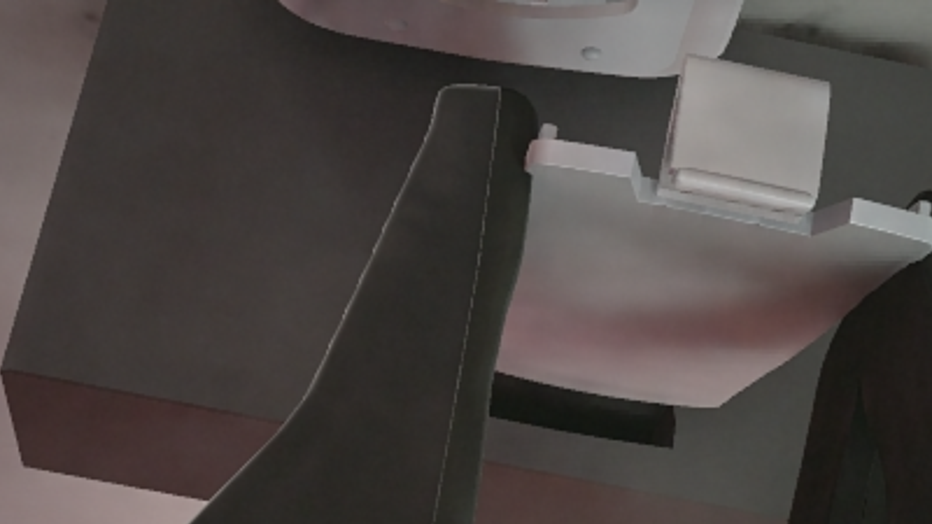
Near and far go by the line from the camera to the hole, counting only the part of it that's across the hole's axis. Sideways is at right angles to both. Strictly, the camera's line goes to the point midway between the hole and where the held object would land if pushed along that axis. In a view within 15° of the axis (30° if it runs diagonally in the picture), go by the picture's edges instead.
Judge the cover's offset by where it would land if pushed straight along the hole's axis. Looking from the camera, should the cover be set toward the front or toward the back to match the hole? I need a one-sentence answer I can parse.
It should be set toward the back.
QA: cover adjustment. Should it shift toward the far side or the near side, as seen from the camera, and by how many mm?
Far side, 0.9 mm
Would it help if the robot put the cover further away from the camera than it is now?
Yes
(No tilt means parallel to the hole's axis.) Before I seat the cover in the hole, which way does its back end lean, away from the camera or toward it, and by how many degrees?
Toward the camera, by 16 degrees.
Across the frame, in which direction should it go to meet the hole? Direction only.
left
